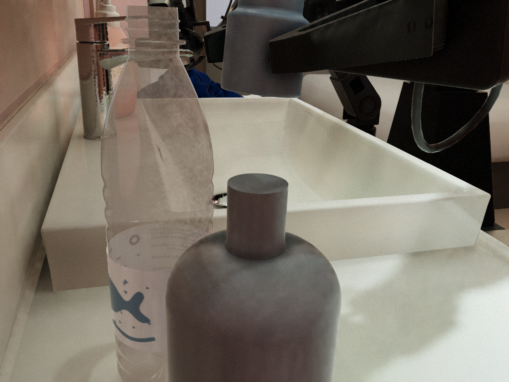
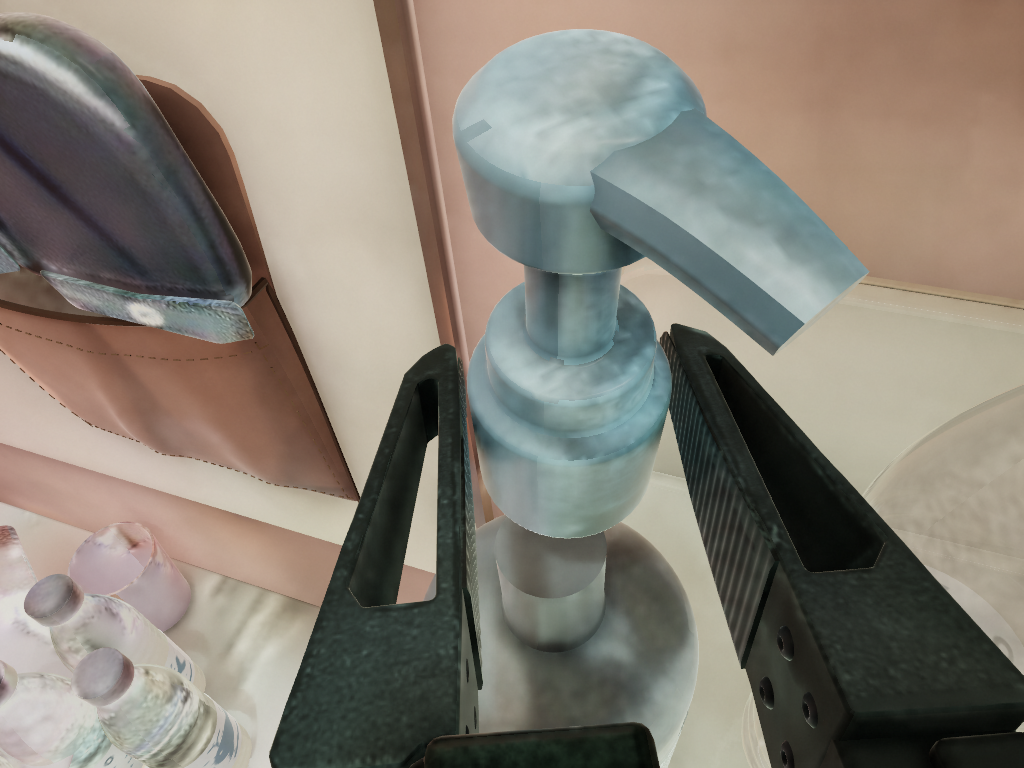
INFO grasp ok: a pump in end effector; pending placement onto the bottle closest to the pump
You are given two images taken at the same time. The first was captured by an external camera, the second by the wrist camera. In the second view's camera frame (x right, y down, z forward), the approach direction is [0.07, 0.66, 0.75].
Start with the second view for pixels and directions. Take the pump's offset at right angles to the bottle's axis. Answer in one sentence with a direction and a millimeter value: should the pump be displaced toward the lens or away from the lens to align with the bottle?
It should be displaced 1.9 mm away from the lens.

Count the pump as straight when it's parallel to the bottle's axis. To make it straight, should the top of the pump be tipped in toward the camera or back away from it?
It should be tipped 7 degrees back away from the camera.

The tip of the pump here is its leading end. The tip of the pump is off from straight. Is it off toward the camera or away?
away

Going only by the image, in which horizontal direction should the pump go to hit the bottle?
Leftward

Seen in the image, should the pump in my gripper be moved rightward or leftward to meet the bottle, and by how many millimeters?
Leftward, 3.4 mm

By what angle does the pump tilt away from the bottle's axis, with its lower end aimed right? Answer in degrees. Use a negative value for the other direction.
-1
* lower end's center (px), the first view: (260,92)
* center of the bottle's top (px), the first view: (257,182)
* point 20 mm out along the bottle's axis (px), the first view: (259,132)
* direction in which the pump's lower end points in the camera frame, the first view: [-0.12, 0.96, 0.27]
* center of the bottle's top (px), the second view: (550,545)
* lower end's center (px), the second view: (565,459)
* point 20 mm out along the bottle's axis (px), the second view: (547,493)
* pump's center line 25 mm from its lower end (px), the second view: (568,376)
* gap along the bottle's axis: 33.9 mm
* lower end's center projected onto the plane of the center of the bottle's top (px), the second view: (567,553)
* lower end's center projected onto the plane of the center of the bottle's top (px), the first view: (257,179)

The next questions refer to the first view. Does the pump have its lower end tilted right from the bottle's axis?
no
